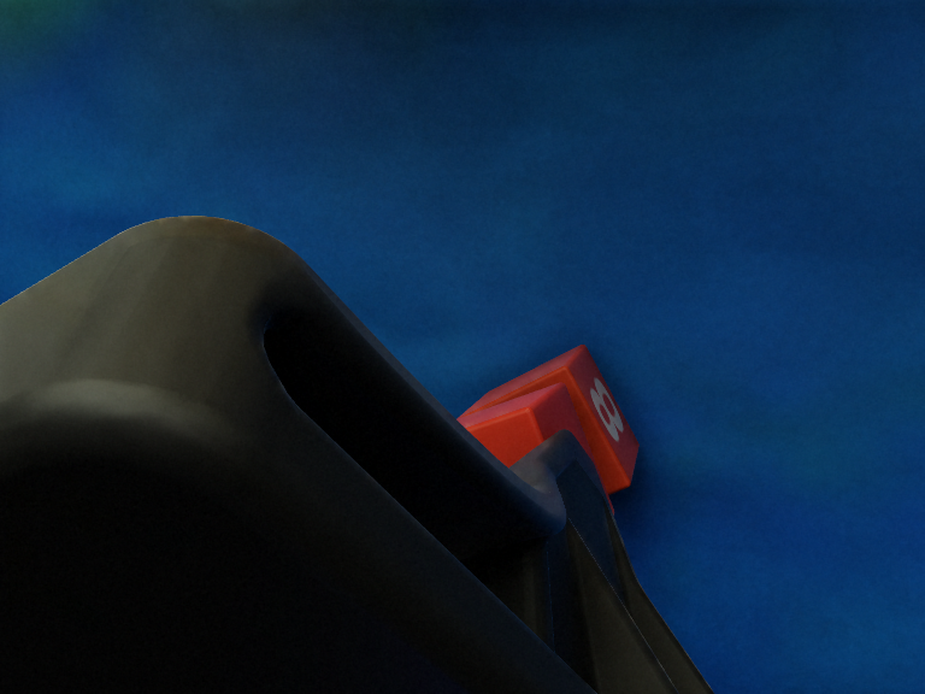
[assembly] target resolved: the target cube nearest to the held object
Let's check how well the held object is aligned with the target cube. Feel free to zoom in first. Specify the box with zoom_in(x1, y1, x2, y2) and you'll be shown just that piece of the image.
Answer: zoom_in(320, 290, 710, 680)
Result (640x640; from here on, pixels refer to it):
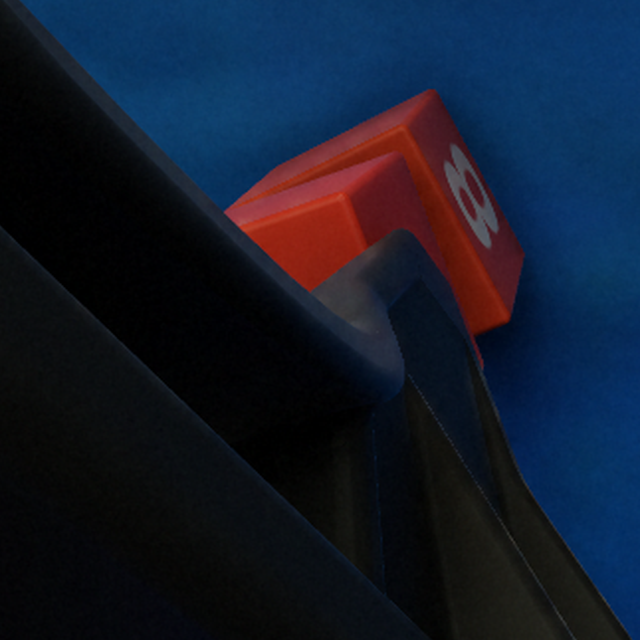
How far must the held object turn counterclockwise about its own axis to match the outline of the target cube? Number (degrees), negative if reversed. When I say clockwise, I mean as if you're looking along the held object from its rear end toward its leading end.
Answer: 6.5
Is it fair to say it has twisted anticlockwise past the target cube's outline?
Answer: No
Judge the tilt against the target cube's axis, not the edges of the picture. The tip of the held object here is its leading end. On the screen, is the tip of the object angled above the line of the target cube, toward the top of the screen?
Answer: No
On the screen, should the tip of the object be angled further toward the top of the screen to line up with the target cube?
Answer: Yes
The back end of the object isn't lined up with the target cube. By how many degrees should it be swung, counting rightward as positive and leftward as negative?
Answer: +2.6°
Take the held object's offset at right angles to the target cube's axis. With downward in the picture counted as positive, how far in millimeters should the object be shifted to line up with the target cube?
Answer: -1.8 mm
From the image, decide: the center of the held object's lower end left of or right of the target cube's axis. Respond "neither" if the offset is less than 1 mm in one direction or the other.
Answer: left
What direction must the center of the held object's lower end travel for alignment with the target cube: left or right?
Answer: right
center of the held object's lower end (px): [339, 290]
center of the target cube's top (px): [359, 268]
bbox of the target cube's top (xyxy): [214, 121, 514, 406]
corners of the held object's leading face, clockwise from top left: [201, 219], [402, 147], [487, 367], [279, 425]
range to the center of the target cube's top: 16.2 cm
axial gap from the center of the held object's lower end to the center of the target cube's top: 4.6 mm
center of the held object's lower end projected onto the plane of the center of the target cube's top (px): [346, 279]
